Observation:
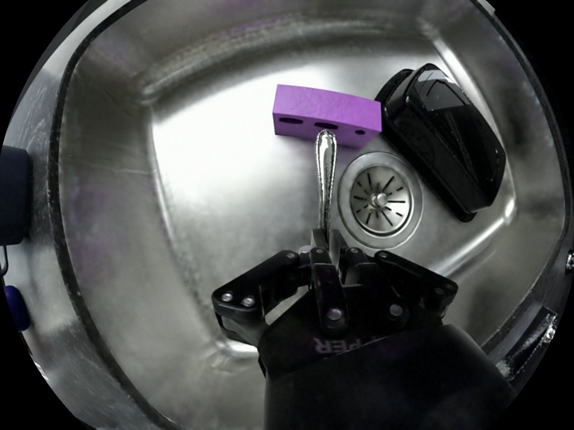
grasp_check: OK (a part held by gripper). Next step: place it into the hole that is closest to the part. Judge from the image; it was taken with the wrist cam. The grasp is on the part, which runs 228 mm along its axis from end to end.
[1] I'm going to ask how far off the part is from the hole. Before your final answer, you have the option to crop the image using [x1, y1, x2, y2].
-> [270, 100, 390, 220]
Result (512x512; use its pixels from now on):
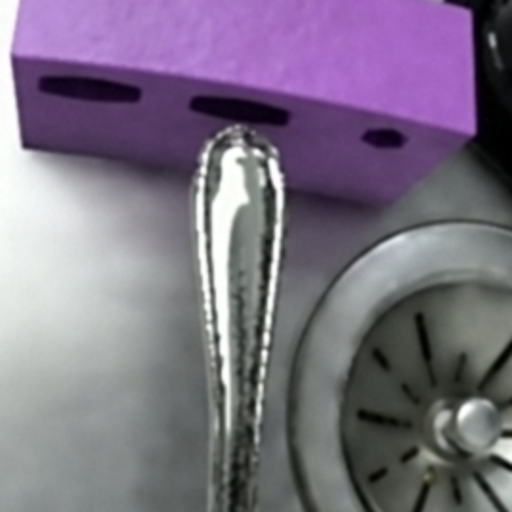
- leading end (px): [238, 129]
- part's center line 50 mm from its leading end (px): [238, 353]
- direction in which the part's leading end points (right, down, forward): [0.04, -1.00, 0.00]
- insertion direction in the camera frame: [0.12, -0.99, -0.01]
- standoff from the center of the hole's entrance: 5 mm
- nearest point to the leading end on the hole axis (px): [239, 129]
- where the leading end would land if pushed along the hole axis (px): [239, 110]
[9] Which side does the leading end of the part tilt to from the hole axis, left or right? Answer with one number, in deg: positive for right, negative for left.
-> -5
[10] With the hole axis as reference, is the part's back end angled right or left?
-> right
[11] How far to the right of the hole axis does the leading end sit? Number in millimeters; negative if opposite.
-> 0
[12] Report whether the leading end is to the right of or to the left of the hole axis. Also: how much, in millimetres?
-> 0 mm
